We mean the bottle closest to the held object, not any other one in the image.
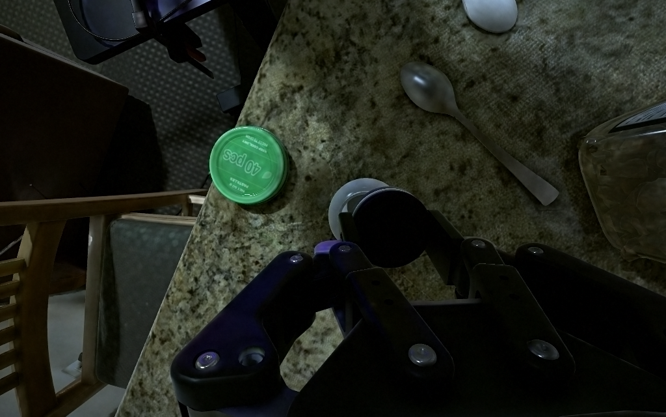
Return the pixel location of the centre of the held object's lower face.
(386, 223)

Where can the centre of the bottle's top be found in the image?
(366, 220)

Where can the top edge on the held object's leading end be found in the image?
(388, 186)

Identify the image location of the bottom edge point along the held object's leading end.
(385, 258)

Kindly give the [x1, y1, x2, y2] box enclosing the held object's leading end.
[349, 186, 423, 258]

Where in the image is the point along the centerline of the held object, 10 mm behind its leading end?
(390, 228)

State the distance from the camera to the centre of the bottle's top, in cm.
19.3 cm

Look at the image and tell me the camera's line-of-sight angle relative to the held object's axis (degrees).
20 degrees

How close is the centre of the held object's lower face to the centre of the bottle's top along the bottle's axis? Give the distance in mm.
Unclear when looking along the axis: probably 15 to 36 mm. A side view would settle it.

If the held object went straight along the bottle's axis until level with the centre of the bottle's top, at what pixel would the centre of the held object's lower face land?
(383, 218)

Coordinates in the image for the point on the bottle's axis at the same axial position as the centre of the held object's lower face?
(366, 225)

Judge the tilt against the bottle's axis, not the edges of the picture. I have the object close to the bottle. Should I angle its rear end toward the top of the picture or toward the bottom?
Top

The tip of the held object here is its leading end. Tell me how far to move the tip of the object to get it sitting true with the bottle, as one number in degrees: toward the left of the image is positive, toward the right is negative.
-7°

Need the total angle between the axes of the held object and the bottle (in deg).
11 degrees
